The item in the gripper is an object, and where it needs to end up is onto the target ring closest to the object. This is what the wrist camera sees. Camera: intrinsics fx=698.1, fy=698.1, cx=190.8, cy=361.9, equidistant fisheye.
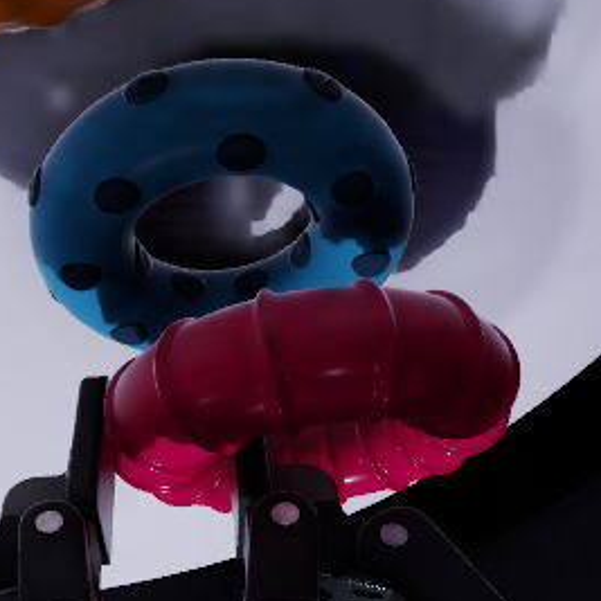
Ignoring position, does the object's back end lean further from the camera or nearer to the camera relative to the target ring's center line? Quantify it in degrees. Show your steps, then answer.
Leading end at [304, 362]
20 mm back along its center line: [316, 444]
If it were straight, that would be at [319, 439]
The difference has a component of 5.2 px further from the camera
At about 1.88 px/mm, that's 5.2 / 1.88 = 2.8 mm
Its back end leans asin(2.8 / 20) = 8° that way, so its leading end points nearer to the camera
=> further, 8 deg

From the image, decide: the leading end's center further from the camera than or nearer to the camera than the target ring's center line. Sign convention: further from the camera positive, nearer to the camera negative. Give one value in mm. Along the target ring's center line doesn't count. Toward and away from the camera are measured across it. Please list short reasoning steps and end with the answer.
Leading end at [304, 362], target ring at [231, 272]
Gap along the axis ≈ 19.6 mm
Pushed straight on, it lands at [291, 296]
Its miss has a component of 34.7 px further from the camera
Scale that way ≈ 2.55 px/mm
Offset = 34.7 / 2.55 = 13.6 mm
=> 13.6

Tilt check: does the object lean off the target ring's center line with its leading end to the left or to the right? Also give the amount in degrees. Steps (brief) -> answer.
Leading end at [304, 362]
20 mm back along its center line: [316, 444]
If it were straight, that would be at [319, 439]
The difference has a component of 2.5 px to the left
At about 4.51 px/mm, that's 2.5 / 4.51 = 0.6 mm
Its back end leans asin(0.6 / 20) = 2° that way, so its leading end points to the right
=> right, 2 deg
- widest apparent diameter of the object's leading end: 340 px
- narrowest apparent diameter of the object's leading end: 140 px
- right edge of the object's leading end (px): [470, 338]
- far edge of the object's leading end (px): [308, 418]
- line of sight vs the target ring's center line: 51 deg
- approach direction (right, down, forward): [-0.08, -0.84, 0.54]
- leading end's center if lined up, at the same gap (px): [241, 341]
